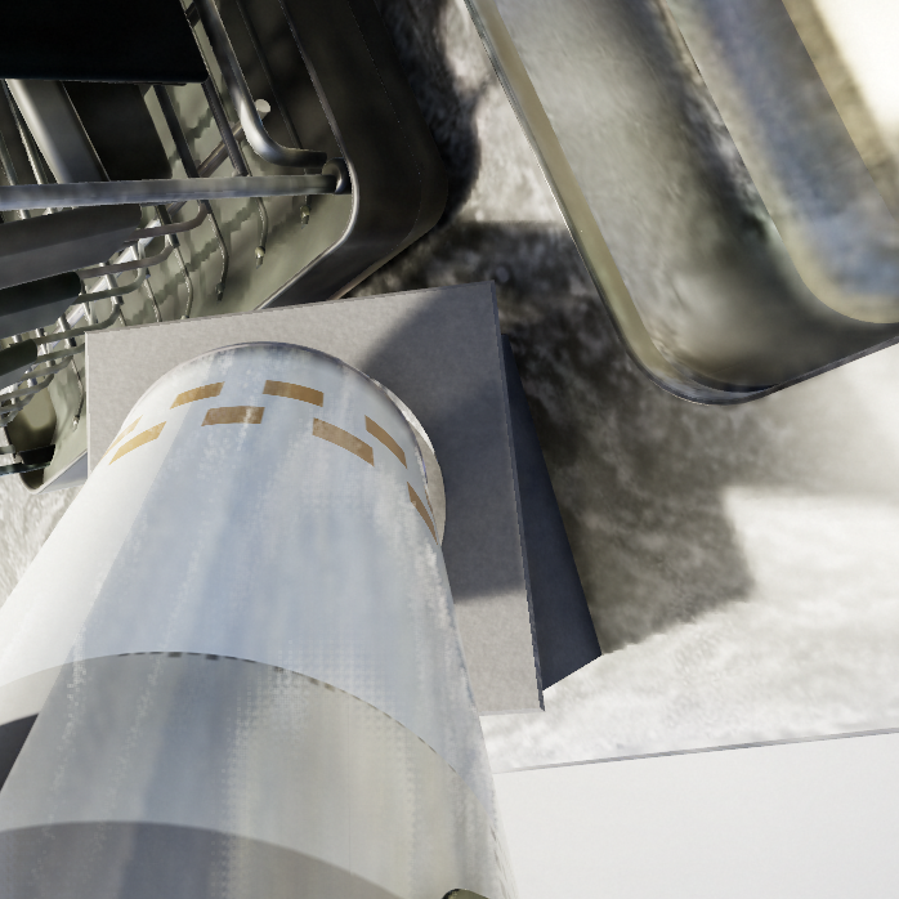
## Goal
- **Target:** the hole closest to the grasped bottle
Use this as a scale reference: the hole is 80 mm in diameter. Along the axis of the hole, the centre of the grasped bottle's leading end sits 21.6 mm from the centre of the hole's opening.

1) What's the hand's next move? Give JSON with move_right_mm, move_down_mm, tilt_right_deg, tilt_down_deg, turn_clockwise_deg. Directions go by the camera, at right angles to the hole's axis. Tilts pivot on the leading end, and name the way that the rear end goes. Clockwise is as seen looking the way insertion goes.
{"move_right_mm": 0.4, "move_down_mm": 0.4, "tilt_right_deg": -7, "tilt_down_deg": -30, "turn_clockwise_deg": 0}
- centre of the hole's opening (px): [288, 508]
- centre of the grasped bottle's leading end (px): [268, 496]
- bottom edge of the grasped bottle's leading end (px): [272, 636]
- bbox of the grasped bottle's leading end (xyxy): [109, 340, 427, 636]
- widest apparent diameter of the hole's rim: 314 px
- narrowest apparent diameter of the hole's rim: 302 px
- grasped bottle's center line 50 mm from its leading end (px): [248, 600]
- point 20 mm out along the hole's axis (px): [271, 498]
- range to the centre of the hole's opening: 24.9 cm
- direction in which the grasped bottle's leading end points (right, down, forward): [0.01, -0.31, 0.95]
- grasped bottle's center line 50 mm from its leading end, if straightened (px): [207, 462]
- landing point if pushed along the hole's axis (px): [286, 506]
